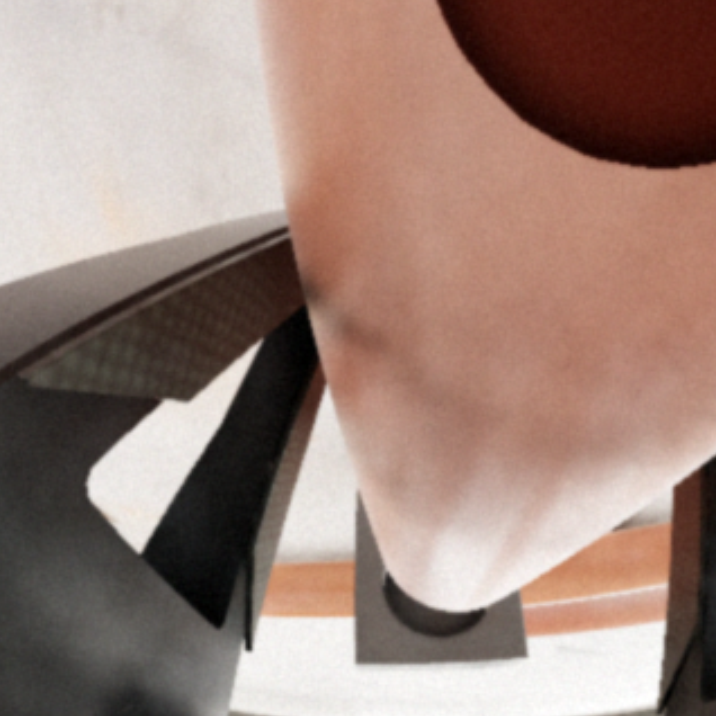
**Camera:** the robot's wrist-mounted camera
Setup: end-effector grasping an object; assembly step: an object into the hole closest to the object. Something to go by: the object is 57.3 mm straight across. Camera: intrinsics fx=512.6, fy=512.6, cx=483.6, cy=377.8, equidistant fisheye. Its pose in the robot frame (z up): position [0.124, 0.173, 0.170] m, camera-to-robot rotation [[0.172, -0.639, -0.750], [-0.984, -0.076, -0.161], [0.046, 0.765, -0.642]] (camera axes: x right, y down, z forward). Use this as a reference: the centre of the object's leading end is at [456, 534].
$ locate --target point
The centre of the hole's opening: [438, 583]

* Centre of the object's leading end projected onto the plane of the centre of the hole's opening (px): [433, 603]
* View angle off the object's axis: 13.3°
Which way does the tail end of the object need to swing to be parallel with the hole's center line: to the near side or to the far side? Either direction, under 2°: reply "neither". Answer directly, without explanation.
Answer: Far side
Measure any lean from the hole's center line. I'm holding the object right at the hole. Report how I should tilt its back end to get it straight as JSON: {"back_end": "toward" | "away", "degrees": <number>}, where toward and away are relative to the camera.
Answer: {"back_end": "away", "degrees": 10.6}
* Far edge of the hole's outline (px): [454, 536]
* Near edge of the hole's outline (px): [421, 634]
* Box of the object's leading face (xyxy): [378, 462, 533, 611]
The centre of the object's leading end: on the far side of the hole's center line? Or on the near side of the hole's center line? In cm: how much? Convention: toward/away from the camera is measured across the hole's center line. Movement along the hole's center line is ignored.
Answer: Near side, 1.2 cm
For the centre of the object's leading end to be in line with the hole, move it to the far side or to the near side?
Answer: Far side
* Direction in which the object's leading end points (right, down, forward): [-0.13, 0.50, 0.86]
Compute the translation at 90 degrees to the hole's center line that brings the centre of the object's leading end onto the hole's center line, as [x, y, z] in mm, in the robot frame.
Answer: [0.0, -2.7, -11.4]
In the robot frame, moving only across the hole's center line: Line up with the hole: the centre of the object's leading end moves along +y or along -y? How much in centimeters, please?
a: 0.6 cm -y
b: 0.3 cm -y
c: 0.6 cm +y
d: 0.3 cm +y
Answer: b
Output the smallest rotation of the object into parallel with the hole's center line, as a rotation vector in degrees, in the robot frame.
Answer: [0, 10, -3]
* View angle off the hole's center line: 18.0°
